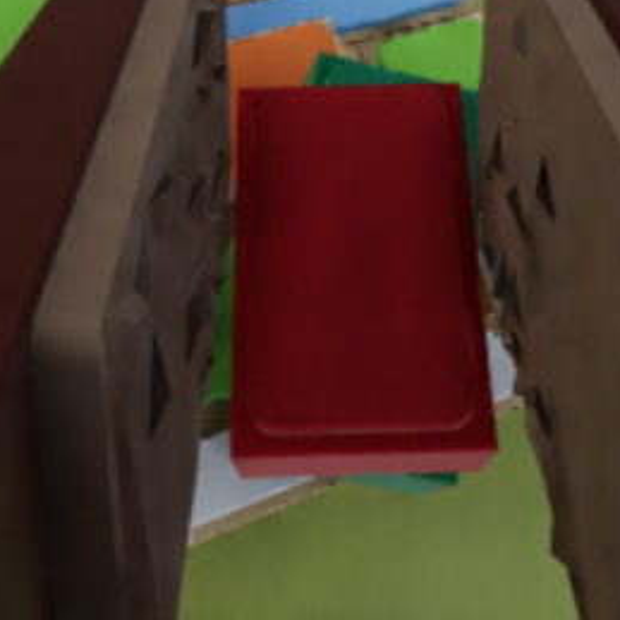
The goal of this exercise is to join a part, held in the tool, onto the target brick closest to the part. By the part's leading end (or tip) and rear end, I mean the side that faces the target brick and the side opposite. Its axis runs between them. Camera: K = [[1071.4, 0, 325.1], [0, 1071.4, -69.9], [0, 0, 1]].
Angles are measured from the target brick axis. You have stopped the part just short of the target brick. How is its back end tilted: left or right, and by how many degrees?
Left, 13°

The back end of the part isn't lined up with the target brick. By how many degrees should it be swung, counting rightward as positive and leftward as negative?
+13°

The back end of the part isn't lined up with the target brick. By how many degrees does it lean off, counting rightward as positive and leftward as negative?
-13°

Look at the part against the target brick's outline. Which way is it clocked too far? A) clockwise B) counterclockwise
B

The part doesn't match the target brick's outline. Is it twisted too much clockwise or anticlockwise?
anticlockwise

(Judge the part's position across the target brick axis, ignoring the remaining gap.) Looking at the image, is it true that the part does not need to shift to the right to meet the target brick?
No

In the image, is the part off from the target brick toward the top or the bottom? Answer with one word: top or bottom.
bottom
